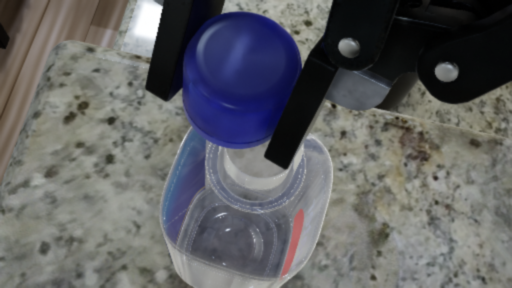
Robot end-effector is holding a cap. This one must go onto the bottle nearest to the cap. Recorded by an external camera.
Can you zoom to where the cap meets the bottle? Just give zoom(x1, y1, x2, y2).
zoom(140, 10, 360, 230)
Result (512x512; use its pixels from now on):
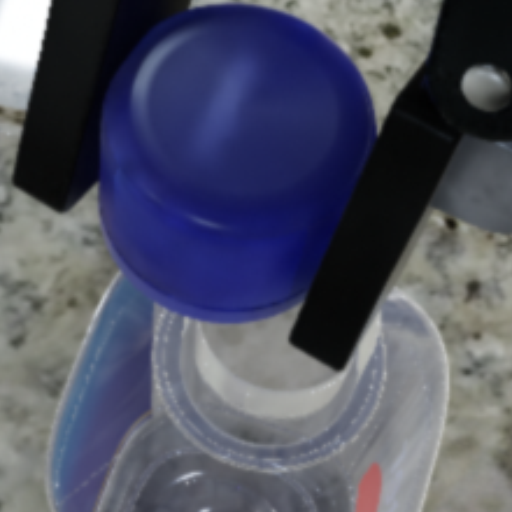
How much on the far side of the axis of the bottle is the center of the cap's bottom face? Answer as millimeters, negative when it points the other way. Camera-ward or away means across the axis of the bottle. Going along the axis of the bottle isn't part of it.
7.6
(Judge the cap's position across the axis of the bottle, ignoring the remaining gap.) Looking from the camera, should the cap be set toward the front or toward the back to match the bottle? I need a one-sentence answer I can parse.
It should be set toward the front.
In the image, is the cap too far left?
Yes
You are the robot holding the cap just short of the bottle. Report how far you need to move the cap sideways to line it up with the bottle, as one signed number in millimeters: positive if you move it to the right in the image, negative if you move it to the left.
+9.7 mm
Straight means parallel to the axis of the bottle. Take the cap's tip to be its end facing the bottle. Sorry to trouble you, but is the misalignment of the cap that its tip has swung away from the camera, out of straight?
No
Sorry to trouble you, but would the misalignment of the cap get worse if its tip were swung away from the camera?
No
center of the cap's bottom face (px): (224, 208)
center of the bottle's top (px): (283, 309)
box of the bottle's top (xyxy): [185, 220, 381, 404]
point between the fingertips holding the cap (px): (207, 230)
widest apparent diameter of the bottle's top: 198 px
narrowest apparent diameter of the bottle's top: 183 px
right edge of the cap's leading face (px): (346, 234)
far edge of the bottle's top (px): (300, 221)
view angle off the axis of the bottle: 21 deg
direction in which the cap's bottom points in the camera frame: [-0.12, 0.38, 0.92]
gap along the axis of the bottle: 10.0 mm
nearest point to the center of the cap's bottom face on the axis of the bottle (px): (291, 281)
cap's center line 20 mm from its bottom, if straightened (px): (234, 131)
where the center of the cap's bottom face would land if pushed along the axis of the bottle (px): (220, 241)
